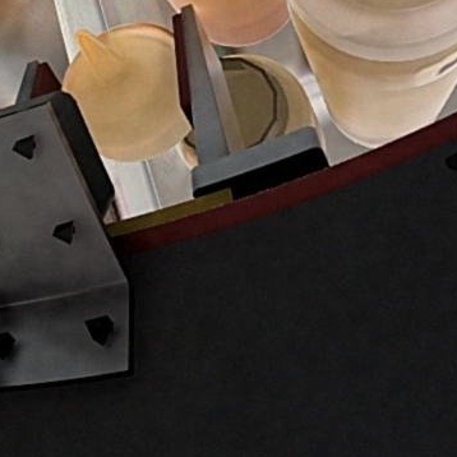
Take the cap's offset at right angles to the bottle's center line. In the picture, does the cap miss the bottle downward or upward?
It misses downward in the picture.

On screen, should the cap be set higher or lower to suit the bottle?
higher

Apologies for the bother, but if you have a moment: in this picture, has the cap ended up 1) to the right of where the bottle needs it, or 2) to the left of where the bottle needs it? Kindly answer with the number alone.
2

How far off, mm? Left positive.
21 mm

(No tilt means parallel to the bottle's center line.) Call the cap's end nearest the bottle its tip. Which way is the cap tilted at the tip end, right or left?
Right

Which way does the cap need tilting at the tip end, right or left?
Left

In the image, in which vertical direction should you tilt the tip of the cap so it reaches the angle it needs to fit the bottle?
Up

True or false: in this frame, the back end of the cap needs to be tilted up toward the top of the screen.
False

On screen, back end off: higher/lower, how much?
Higher, 14°
